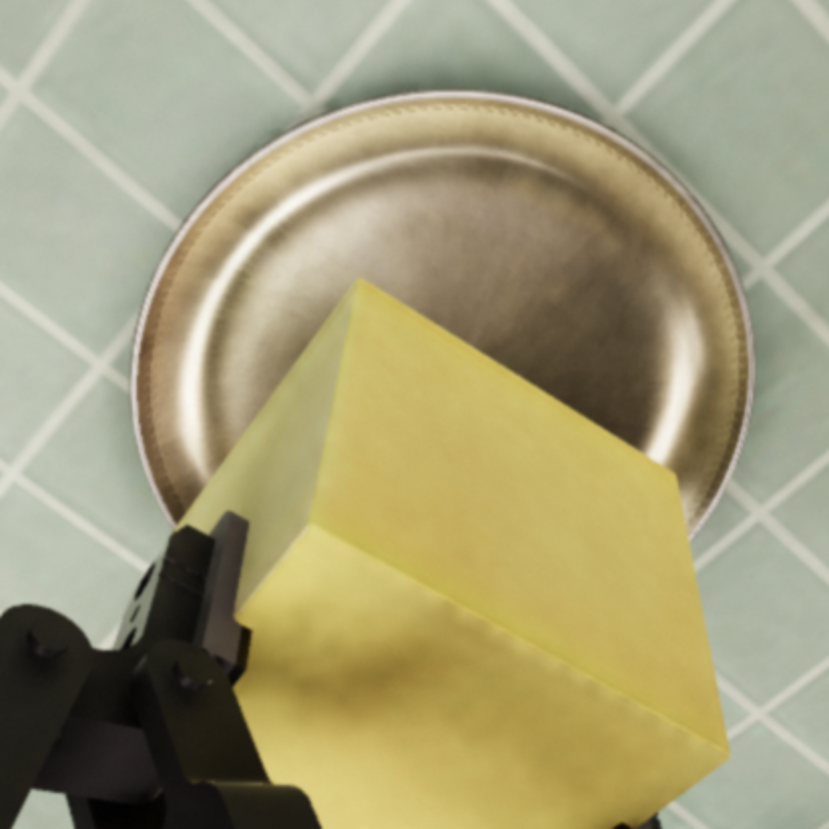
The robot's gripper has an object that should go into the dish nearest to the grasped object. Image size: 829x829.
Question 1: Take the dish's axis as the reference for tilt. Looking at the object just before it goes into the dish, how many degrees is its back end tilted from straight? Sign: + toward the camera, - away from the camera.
-7°
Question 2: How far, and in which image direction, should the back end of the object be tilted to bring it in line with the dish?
5° to the right
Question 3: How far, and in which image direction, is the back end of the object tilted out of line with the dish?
5° to the left
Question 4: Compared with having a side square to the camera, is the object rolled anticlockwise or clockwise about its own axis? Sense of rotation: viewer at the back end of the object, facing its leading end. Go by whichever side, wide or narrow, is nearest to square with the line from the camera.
Clockwise
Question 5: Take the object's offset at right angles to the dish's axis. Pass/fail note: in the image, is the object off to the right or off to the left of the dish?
Off to the left
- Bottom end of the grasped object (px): (411, 504)
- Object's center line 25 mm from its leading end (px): (404, 588)
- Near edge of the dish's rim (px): (415, 101)
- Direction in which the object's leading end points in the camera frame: [0.11, -0.64, 0.76]
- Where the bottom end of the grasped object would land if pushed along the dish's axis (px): (407, 414)
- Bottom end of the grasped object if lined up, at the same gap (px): (445, 502)
